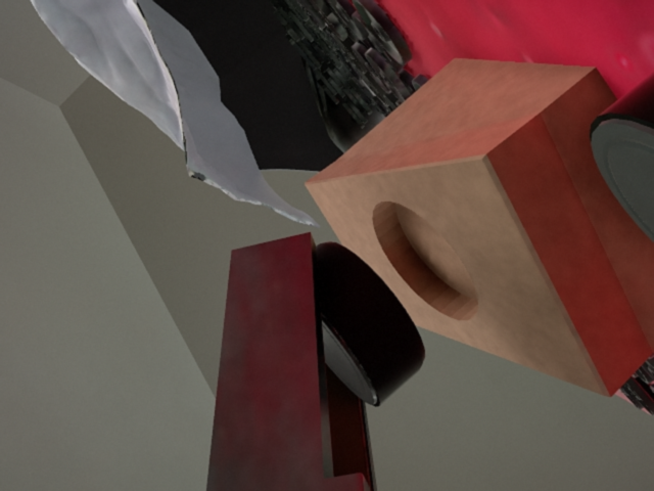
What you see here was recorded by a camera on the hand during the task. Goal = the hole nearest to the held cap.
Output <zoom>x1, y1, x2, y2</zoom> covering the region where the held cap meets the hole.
<zoom>210, 60, 590, 440</zoom>
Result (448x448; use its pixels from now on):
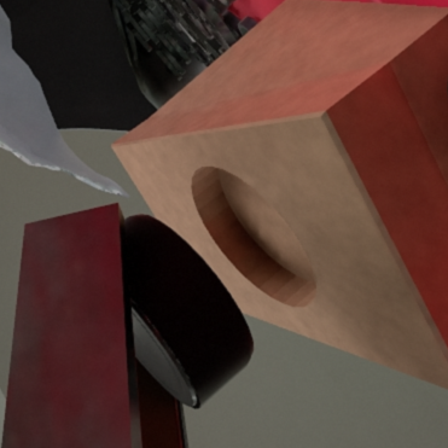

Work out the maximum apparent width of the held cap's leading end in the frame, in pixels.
188 px

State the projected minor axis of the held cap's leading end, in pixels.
50 px

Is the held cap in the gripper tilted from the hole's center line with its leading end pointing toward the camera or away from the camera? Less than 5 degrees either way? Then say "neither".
neither

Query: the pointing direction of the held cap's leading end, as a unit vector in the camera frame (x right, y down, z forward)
[0.77, -0.58, 0.27]

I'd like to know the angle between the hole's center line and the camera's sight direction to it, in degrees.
67.3 degrees

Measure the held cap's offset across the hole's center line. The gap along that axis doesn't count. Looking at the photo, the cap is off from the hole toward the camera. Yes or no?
Yes

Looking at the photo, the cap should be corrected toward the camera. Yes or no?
No

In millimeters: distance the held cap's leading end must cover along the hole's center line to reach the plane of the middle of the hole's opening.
21 mm

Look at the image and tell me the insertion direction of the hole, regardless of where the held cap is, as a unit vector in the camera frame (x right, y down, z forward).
[0.77, -0.58, 0.27]

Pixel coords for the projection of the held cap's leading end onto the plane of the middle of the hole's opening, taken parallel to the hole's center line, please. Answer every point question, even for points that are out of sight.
[269, 221]

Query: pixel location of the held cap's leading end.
[190, 286]

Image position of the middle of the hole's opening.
[249, 238]

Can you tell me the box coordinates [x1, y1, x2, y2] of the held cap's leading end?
[132, 211, 256, 360]

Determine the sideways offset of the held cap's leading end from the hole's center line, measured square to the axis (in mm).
13 mm
